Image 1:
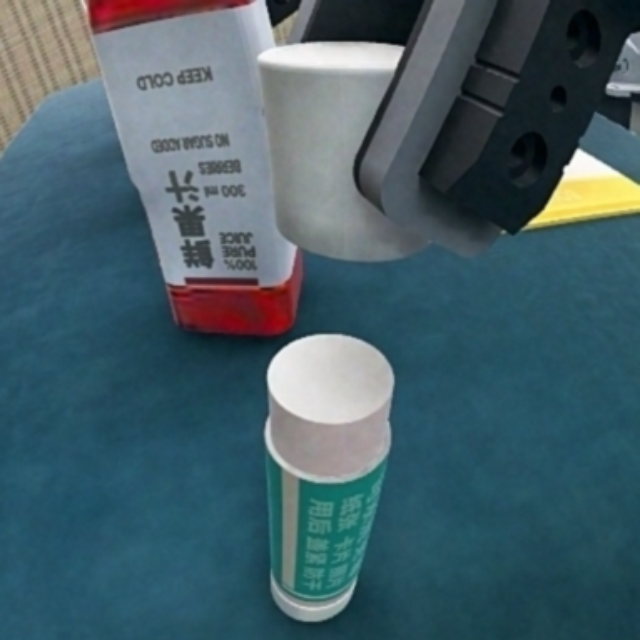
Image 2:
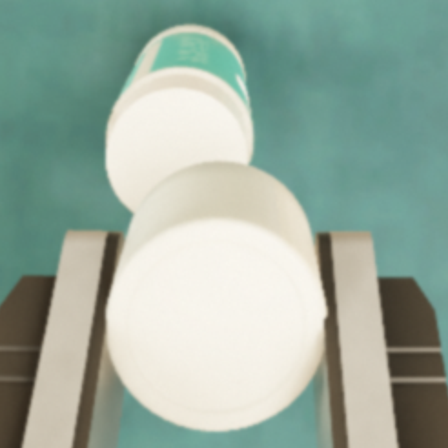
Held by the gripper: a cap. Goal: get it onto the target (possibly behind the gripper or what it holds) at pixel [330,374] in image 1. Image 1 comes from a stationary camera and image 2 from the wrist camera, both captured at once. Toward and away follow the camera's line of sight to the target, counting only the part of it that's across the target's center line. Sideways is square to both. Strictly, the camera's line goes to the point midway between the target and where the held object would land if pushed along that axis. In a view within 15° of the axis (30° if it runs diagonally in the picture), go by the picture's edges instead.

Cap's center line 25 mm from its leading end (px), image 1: (349,58)
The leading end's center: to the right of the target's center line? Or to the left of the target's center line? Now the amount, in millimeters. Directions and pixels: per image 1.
Right, 3.9 mm
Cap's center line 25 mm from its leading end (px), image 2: (216,324)
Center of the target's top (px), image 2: (177,158)
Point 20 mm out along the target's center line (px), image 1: (330,272)
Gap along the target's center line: 23.5 mm
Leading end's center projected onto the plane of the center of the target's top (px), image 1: (353,339)
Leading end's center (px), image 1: (354,221)
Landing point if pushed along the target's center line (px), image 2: (220,207)
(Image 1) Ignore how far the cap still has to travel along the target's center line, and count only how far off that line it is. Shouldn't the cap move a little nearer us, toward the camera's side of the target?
Yes
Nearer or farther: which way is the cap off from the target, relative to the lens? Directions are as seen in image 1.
Farther
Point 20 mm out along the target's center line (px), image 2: (171,189)
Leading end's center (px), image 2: (219,251)
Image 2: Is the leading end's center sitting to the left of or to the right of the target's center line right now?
Right
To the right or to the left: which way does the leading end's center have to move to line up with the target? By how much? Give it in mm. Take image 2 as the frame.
Left, 6.6 mm
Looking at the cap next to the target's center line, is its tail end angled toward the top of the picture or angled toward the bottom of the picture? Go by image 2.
Down
